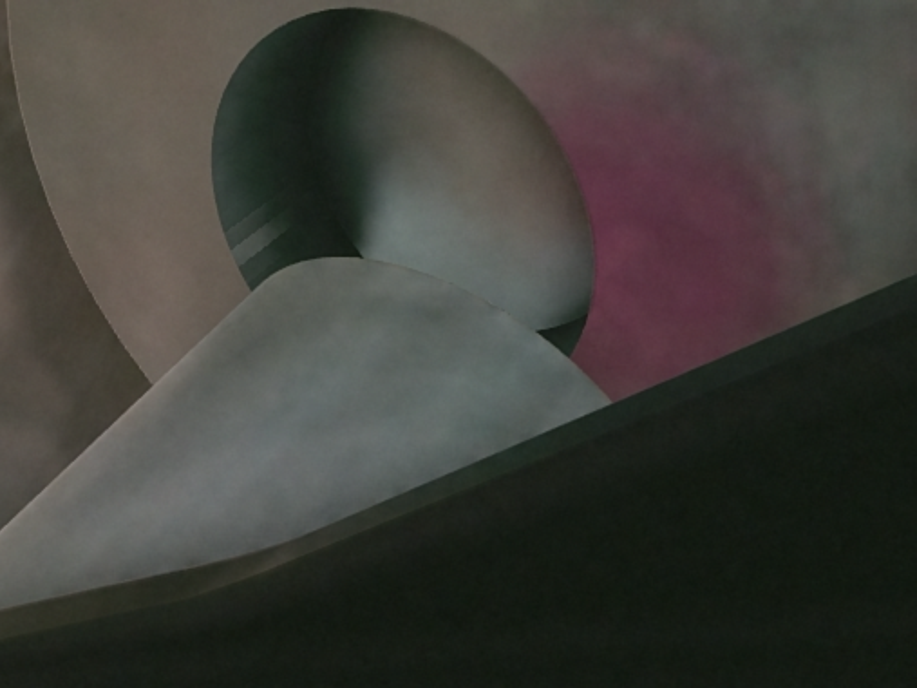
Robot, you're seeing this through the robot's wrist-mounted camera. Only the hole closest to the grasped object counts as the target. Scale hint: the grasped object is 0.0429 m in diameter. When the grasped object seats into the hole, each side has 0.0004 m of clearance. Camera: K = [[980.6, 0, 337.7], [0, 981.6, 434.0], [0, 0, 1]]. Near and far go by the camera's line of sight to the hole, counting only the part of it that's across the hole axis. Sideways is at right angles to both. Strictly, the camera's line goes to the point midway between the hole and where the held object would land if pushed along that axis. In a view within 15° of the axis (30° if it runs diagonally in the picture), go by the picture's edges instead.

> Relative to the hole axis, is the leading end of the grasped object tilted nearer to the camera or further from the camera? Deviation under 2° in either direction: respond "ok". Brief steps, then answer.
Leading end at (441, 460)
10 mm back along its center line: (378, 542)
If it were straight, that would be at (382, 533)
The difference has a component of 10.4 px further from the camera
At about 7.32 px/mm, that's 10.4 / 7.32 = 1.4 mm
Its rear end leans asin(1.4 / 10) = 8° that way, so its leading end points nearer to the camera
Answer: Nearer

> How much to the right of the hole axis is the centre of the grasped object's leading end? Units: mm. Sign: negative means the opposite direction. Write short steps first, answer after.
Leading end at (441, 460), hole at (384, 236)
Gap along the axis ≈ 18.6 mm
Pushed straight in, it lands at (531, 348)
Its miss has a component of 183.7 px to the right
Scale that way ≈ 10.1 px/mm
Offset = 183.7 / 10.1 = 18.2 mm
Answer: 18.2

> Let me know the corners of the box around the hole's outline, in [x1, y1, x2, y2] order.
[211, 9, 592, 416]

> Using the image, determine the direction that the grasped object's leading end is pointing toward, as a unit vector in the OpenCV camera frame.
[0.57, -0.65, 0.50]

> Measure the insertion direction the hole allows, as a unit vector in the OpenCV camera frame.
[0.54, -0.57, 0.62]
